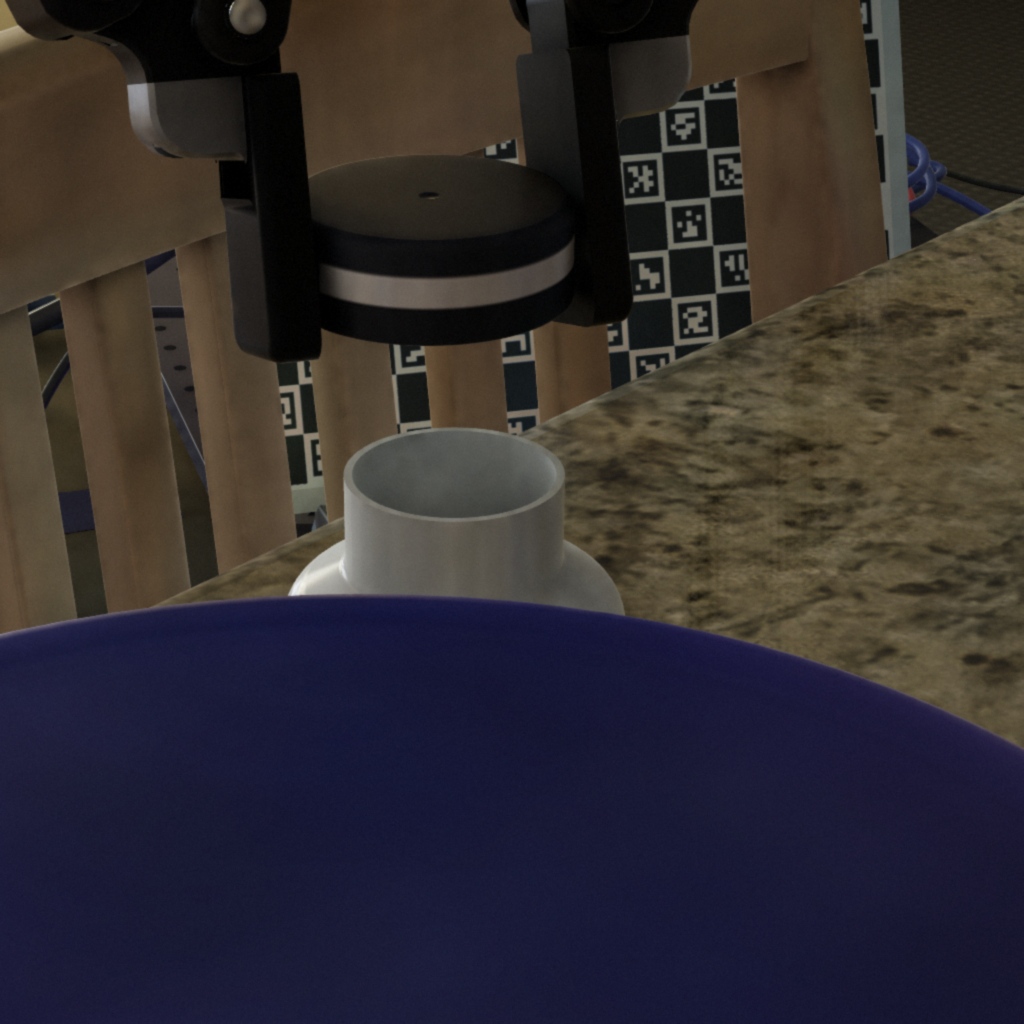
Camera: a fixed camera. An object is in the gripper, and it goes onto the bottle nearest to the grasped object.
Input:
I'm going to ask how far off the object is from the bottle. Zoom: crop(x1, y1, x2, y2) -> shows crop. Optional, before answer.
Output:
crop(140, 100, 700, 660)
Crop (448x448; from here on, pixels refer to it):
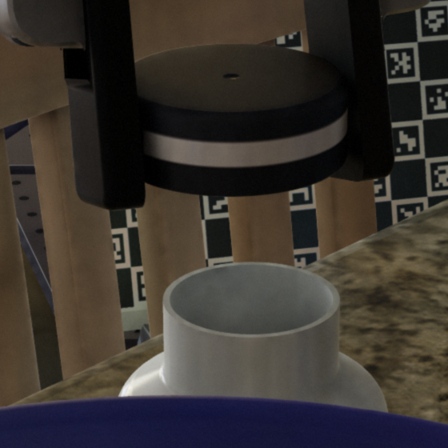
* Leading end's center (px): [232, 155]
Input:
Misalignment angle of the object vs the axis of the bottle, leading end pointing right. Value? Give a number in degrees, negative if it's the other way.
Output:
0
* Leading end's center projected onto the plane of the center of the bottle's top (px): [232, 295]
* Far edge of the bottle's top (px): [251, 261]
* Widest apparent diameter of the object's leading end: 230 px
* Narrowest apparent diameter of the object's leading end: 81 px
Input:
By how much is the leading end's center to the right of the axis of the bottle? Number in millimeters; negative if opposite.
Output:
-3.3
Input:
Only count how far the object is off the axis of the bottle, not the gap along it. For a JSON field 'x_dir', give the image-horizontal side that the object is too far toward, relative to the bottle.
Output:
left
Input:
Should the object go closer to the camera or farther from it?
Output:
Closer
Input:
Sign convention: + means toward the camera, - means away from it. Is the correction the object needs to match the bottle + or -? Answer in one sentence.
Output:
The correction is +.
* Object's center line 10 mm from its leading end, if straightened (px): [231, 101]
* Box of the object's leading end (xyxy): [117, 117, 346, 198]
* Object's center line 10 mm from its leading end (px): [231, 101]
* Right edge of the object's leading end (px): [346, 155]
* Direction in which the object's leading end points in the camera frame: [-0.01, 0.90, 0.43]
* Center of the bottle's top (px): [251, 298]
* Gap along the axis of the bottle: 26.8 mm
